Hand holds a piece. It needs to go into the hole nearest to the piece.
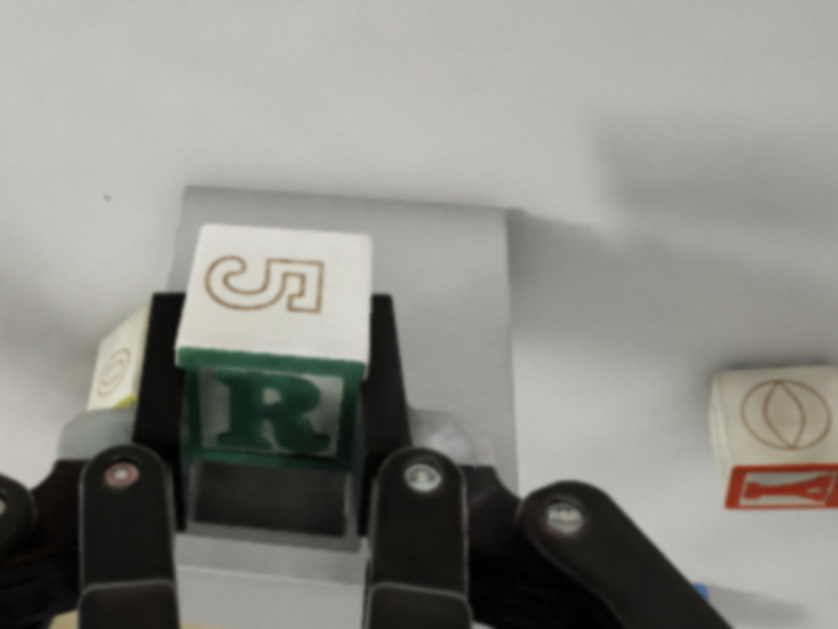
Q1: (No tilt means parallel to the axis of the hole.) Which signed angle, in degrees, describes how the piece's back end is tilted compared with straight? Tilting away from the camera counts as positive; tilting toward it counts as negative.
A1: +12°

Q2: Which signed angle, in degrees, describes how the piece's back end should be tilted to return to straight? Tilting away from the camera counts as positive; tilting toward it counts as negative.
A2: -12°

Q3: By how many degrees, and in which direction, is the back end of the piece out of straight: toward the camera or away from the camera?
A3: 12°, away from the camera

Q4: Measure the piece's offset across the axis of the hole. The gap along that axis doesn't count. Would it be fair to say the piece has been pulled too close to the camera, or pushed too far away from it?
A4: pushed

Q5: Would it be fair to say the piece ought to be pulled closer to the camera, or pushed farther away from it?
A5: pulled

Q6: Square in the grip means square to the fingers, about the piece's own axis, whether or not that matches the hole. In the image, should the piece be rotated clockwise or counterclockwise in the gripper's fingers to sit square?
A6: counterclockwise

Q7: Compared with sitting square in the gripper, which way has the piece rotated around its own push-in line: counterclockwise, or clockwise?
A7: It has rotated clockwise, by 5 degrees.

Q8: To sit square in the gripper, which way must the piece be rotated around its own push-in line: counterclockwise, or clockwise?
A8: It must be rotated counterclockwise, by 5 degrees.
